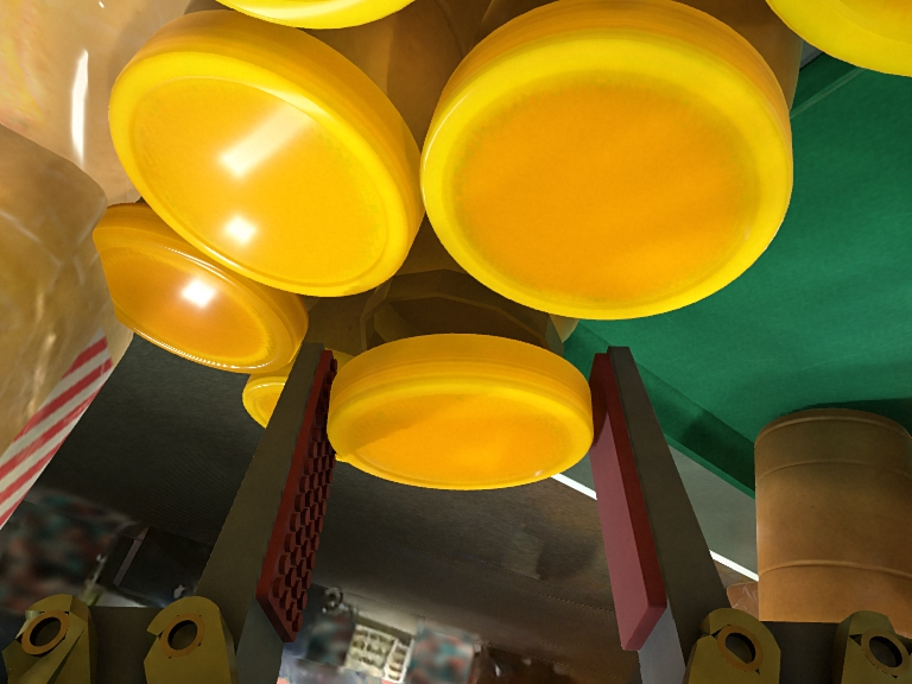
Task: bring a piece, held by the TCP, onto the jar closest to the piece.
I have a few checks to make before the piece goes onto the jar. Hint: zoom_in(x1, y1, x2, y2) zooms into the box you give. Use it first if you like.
zoom_in(320, 110, 800, 590)
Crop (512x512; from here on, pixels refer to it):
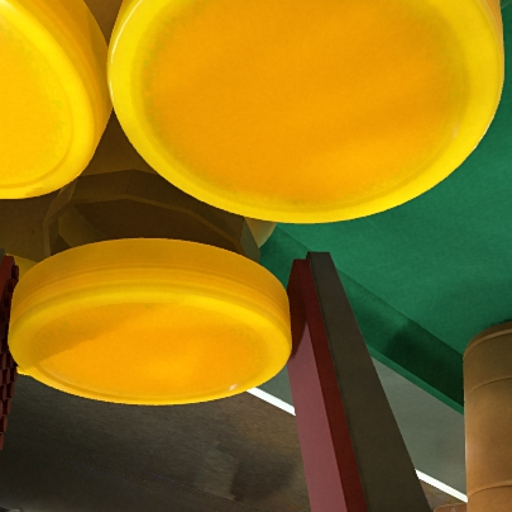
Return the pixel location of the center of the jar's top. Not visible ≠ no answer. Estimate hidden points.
(145, 265)
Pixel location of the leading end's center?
(150, 314)
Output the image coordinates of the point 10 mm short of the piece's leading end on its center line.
(149, 358)
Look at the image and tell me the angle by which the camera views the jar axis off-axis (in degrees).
59°
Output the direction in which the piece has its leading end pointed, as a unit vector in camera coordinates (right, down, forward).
[0.02, -0.83, 0.55]
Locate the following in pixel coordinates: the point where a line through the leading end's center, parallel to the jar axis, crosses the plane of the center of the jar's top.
(165, 255)
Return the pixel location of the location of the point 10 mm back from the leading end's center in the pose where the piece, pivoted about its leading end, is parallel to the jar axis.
(139, 357)
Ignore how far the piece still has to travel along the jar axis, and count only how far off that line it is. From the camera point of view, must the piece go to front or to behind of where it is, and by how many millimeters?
To behind, 6.7 mm
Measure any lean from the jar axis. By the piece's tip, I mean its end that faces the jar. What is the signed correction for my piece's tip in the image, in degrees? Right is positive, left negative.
12°
